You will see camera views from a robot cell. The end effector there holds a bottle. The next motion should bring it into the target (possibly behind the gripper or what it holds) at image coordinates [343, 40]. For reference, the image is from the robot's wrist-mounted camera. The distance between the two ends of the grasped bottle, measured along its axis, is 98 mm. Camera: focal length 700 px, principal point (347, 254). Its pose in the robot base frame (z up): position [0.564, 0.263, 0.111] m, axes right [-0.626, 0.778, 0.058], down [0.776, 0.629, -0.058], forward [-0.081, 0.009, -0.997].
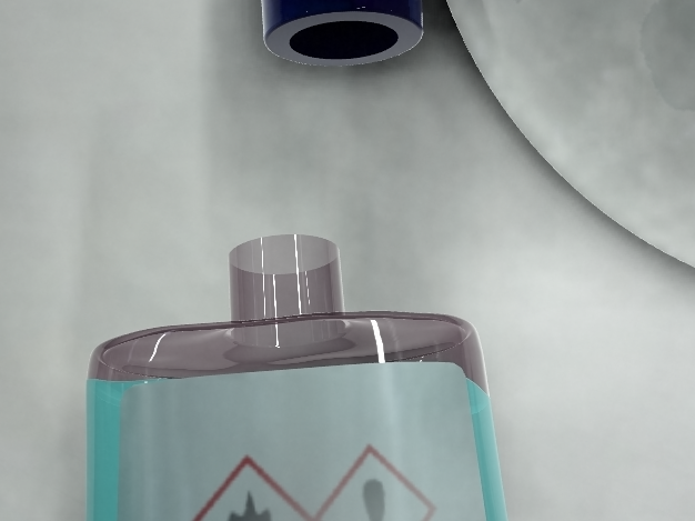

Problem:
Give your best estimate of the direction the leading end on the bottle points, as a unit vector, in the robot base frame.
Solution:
[-0.69, -0.65, -0.30]
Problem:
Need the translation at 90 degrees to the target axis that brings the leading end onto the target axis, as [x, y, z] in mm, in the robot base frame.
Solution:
[-6.9, 7.5, -0.5]
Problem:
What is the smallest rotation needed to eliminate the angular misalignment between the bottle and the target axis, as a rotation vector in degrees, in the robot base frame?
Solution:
[-12, 13, -1]
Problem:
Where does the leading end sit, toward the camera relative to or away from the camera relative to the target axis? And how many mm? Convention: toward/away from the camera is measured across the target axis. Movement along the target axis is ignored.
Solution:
toward, 1 mm
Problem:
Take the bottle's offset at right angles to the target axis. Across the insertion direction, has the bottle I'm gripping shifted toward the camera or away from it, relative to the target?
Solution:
It has shifted toward the camera.
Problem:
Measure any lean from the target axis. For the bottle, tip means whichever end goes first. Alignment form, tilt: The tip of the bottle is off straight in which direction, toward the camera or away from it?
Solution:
The tip is off straight by 17° away from the camera.
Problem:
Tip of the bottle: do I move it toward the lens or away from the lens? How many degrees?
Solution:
Toward the lens, 17°
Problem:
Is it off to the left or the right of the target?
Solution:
left
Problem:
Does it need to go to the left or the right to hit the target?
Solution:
right
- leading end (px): (284, 255)
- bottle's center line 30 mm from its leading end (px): (299, 487)
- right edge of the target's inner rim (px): (398, 37)
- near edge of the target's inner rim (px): (345, 18)
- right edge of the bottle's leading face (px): (339, 251)
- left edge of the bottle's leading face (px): (228, 260)
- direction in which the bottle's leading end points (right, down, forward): [-0.09, -0.93, 0.35]
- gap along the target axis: 30 mm
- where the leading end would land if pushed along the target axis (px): (270, 42)
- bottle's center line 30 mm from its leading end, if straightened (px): (298, 480)
